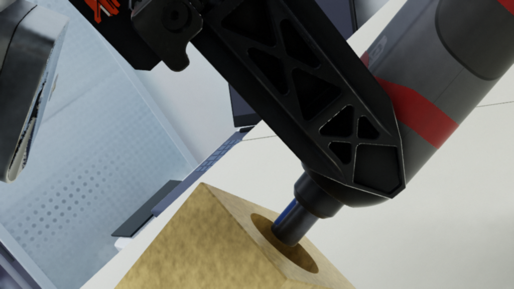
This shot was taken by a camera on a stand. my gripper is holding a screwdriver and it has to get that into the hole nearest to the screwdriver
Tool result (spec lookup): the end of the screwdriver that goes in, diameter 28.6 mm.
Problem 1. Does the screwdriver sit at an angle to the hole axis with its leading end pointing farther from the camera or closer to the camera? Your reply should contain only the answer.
farther
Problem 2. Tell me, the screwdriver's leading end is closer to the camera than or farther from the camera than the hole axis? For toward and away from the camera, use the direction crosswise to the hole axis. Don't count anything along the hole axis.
closer
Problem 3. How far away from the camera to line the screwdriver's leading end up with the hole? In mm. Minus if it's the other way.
3
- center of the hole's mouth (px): (284, 242)
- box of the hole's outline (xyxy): [250, 213, 318, 273]
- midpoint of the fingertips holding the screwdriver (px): (370, 168)
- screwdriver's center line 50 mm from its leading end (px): (380, 123)
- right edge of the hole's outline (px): (319, 272)
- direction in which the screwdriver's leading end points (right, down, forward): [-0.61, 0.75, 0.25]
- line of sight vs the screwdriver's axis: 70°
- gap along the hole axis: 2 mm
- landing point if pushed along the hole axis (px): (279, 240)
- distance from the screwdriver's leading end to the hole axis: 4 mm
